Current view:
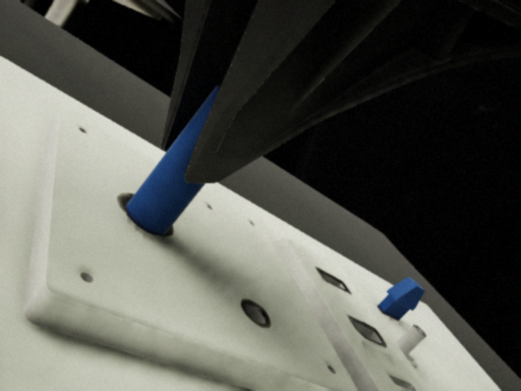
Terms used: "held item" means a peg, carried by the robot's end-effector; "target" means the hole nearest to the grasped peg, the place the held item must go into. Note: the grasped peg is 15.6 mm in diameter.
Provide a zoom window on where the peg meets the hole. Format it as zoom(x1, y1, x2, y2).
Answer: zoom(90, 130, 210, 250)
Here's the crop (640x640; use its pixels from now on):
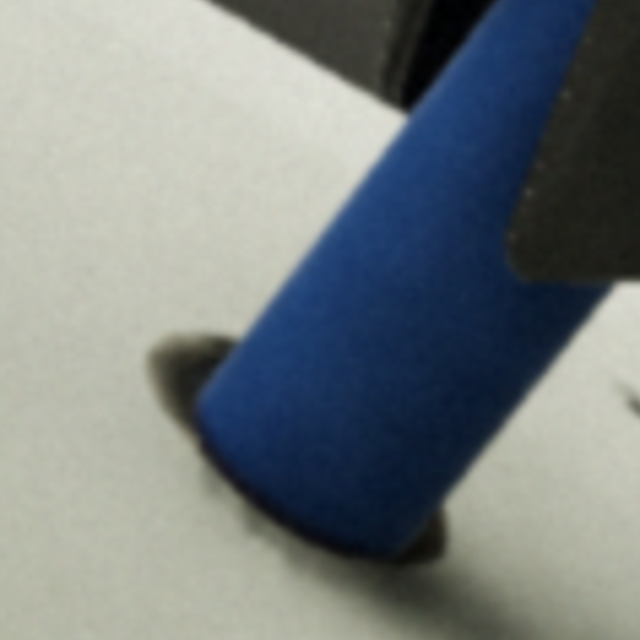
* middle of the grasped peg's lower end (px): (298, 479)
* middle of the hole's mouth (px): (306, 446)
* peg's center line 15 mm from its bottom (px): (441, 294)
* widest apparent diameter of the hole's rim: 273 px
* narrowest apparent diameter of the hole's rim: 105 px
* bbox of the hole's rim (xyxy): [187, 357, 418, 537]
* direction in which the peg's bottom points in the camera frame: [-0.62, 0.75, 0.22]
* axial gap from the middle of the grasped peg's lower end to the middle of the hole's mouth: 0.8 mm
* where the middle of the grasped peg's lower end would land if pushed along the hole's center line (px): (291, 488)
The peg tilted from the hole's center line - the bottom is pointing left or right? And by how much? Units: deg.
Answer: 0°
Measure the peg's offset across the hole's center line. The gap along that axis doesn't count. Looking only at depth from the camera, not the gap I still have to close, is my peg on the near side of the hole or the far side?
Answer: It's on the near side.
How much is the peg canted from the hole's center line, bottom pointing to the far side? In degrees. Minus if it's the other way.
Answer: 0
